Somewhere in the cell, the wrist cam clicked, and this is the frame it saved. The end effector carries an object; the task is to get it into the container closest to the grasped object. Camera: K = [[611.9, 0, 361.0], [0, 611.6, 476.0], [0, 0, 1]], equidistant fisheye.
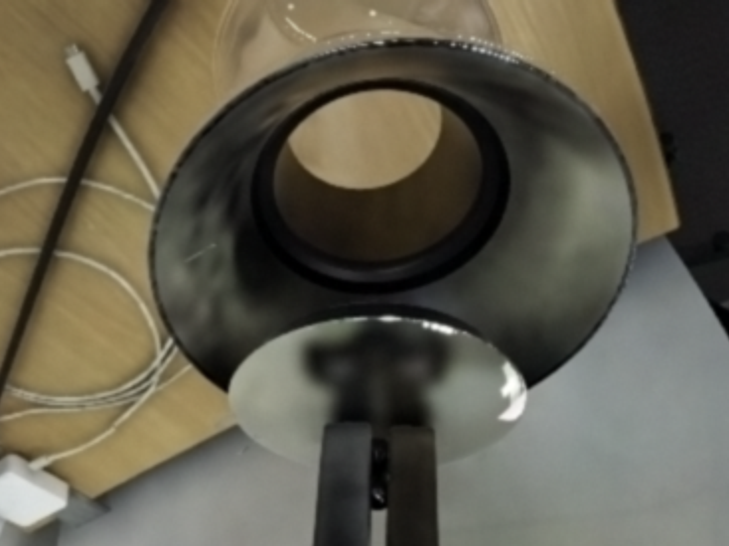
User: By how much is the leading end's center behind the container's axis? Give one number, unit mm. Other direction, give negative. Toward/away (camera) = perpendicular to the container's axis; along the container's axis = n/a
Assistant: 16.2
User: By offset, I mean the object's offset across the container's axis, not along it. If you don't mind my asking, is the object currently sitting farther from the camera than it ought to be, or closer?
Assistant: farther
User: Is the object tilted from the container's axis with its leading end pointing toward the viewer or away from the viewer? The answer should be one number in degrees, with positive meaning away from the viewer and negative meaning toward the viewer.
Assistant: -8
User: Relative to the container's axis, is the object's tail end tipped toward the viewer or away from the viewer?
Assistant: Away
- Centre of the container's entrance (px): (405, 279)
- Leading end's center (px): (377, 376)
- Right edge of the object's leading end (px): (502, 369)
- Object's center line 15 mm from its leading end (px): (377, 452)
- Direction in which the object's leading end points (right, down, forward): [0.01, -0.91, 0.41]
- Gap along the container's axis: 5.8 mm
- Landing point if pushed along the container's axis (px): (374, 353)
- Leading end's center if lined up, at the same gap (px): (410, 302)
